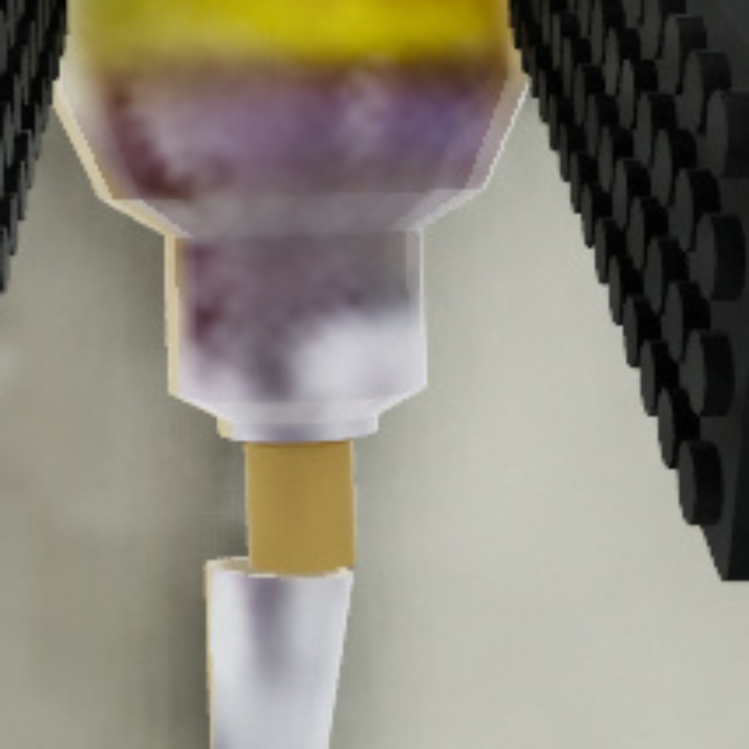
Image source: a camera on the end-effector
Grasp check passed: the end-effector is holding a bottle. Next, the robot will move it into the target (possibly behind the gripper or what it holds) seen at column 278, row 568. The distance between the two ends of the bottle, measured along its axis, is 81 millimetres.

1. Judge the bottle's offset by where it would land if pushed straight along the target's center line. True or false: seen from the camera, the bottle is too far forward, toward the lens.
True
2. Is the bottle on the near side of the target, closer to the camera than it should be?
Yes
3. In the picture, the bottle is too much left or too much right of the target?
Too much right
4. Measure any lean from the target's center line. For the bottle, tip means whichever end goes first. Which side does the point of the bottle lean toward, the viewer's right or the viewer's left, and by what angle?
The viewer's right, 5.0°
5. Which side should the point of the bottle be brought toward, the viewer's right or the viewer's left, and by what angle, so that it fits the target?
The viewer's left, 5.0°
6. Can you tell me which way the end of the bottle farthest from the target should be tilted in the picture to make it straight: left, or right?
Right
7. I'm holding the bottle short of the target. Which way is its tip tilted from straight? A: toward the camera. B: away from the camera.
B
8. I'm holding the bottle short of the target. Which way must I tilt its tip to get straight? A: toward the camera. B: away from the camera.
A
